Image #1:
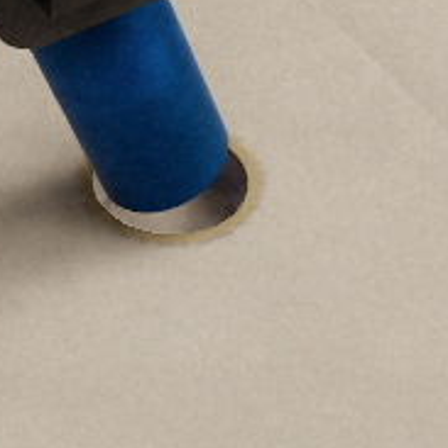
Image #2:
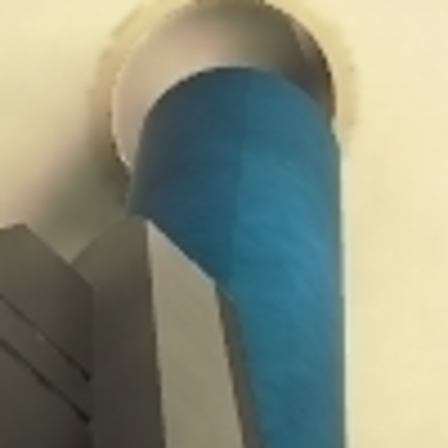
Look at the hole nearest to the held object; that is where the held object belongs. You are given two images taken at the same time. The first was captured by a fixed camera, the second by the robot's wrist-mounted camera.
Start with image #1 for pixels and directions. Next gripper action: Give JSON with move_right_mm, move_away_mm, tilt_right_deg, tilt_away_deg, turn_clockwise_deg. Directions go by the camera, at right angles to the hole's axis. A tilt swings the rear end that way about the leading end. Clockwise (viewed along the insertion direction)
{"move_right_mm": 0.5, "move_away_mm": 2.3, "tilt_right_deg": 19, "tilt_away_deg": 6, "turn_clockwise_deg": 0}
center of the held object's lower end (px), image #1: (166,161)
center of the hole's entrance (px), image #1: (170,178)
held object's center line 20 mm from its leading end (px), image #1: (108,42)
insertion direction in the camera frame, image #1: [0.02, 0.77, 0.64]
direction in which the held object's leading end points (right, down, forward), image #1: [0.35, 0.67, 0.66]
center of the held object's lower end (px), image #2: (239,156)
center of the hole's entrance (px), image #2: (223,108)
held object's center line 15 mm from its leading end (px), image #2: (228,266)
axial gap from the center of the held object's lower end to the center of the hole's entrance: 4.9 mm
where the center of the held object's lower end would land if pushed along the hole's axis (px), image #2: (224,136)
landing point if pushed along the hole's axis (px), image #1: (165,192)
